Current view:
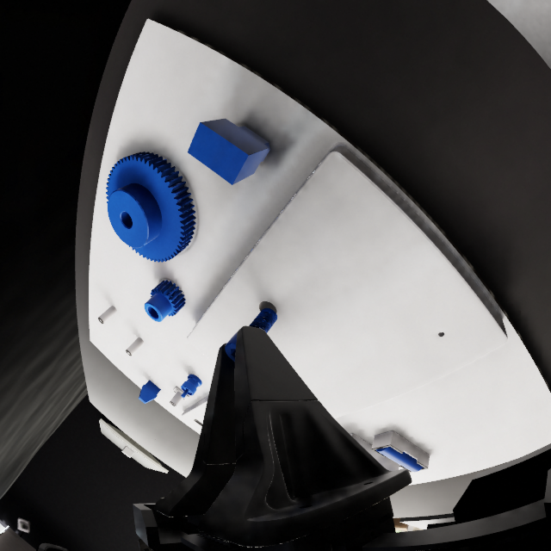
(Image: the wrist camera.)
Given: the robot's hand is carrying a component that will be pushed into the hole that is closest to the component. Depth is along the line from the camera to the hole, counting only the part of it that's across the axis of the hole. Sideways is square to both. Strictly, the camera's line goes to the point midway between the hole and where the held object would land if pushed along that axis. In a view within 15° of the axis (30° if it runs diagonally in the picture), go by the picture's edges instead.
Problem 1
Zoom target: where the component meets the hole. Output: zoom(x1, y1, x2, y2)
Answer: zoom(220, 270, 320, 370)
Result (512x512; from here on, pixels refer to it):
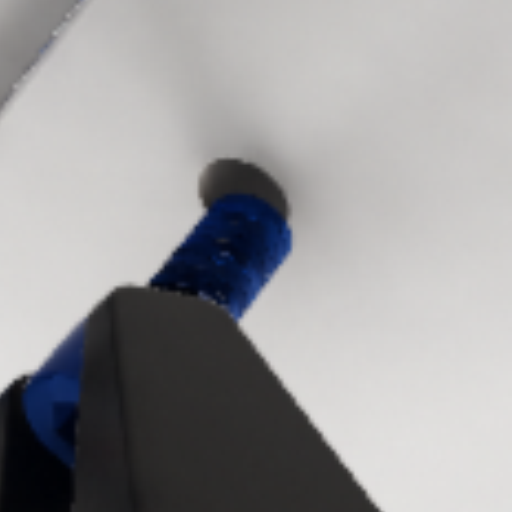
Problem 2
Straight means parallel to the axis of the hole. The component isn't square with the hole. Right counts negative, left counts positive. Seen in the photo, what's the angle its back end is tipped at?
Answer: 4°
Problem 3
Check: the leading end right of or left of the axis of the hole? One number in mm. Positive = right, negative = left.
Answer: 2.2
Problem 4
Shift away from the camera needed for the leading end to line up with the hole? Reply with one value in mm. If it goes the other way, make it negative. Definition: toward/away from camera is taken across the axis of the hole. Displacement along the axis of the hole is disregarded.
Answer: -0.1
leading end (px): x=252, y=227
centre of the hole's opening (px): x=242, y=199
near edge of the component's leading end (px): x=269, y=201
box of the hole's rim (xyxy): [197, 160, 287, 237]
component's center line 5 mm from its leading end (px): x=226, y=260
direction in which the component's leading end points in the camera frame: [0.44, -0.49, 0.75]
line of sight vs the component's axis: 48°
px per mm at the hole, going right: 10.9
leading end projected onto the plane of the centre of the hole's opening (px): x=261, y=212
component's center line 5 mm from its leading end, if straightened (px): x=229, y=262
